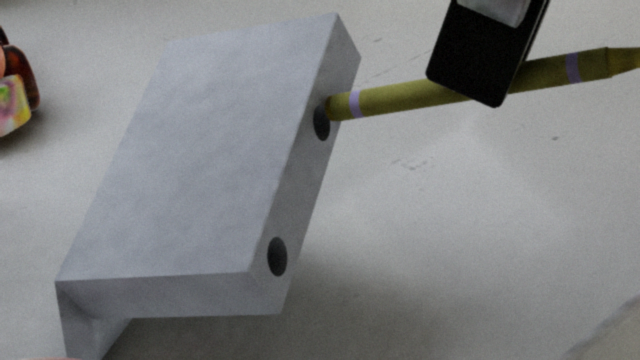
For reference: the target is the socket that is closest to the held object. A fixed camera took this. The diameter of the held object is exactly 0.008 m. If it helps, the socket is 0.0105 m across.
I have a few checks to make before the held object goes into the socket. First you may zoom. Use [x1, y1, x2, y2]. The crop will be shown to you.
[270, 60, 420, 210]
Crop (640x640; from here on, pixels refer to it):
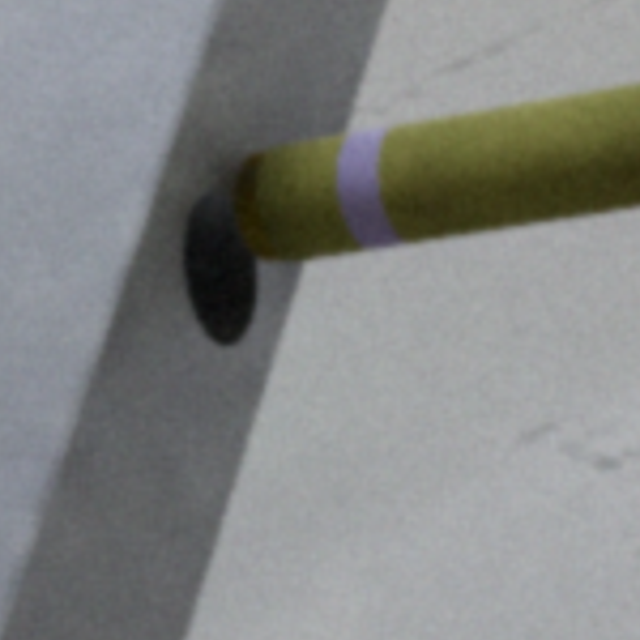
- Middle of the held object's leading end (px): (257, 208)
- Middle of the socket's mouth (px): (221, 268)
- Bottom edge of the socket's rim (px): (230, 346)
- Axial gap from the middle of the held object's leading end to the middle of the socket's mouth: 0.5 mm
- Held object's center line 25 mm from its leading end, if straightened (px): (599, 165)
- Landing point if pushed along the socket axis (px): (250, 209)

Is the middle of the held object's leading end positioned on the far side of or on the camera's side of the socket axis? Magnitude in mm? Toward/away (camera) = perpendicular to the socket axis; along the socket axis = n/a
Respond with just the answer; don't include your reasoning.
Far side, 5.4 mm

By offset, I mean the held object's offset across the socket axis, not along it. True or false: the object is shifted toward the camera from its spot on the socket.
False

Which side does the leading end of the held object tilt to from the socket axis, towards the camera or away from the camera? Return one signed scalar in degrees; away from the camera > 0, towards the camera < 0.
1.1
